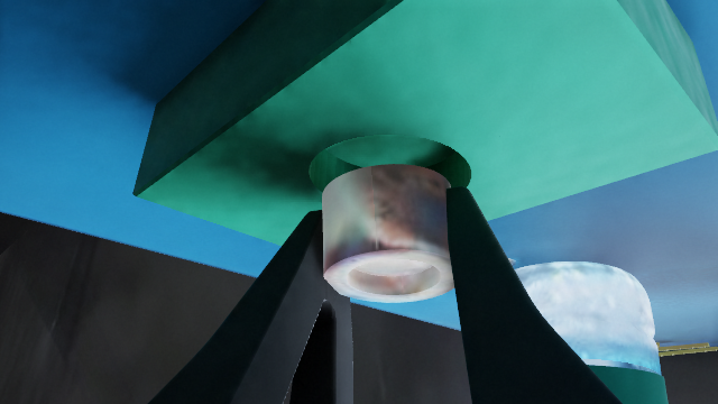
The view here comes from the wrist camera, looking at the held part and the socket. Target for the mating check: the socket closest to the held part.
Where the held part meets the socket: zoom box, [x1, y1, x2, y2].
[240, 40, 580, 380]
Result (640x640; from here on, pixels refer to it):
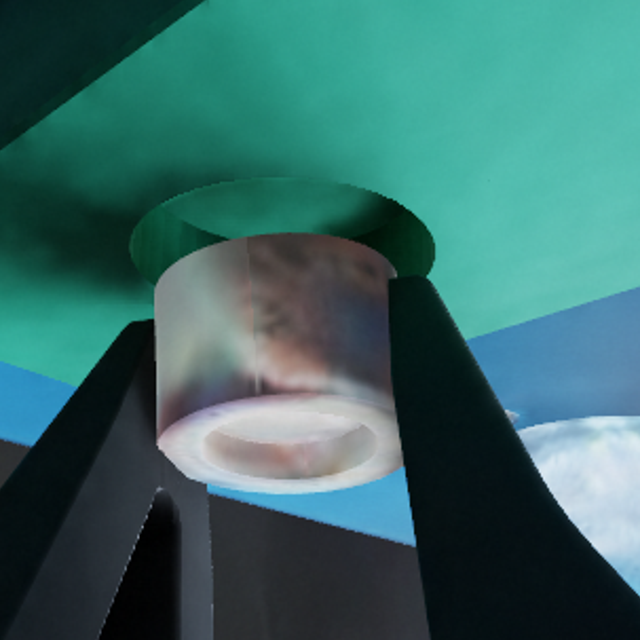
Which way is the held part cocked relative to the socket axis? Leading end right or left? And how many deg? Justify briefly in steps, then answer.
Leading end at (275, 294)
10 mm back along its center line: (282, 397)
If it were straight, that would be at (273, 398)
The difference has a component of 9.3 px right
At about 11.65 px/mm, that's 9.3 / 11.65 = 0.8 mm
Its tail end leans asin(0.8 / 10) = 5° that way, so its leading end points left
Final answer: Left, 5°
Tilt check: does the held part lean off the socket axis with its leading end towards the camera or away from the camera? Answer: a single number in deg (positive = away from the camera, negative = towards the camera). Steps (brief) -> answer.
Leading end at (275, 294)
10 mm back along its center line: (282, 397)
If it were straight, that would be at (273, 398)
The difference has a component of 0.9 px towards the camera
At about 4.07 px/mm, that's 0.9 / 4.07 = 0.2 mm
Its tail end leans asin(0.2 / 10) = 1° that way, so its leading end points away from the camera
Final answer: 1
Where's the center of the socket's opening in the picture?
(280, 260)
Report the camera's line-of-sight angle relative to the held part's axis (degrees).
62°
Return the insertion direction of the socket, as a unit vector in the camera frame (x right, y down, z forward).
[0.04, -0.90, 0.44]
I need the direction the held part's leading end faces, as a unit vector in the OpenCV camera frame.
[-0.03, -0.89, 0.46]
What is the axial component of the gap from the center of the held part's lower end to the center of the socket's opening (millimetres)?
3.1 mm
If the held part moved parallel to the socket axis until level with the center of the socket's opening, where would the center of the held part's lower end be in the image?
(276, 264)
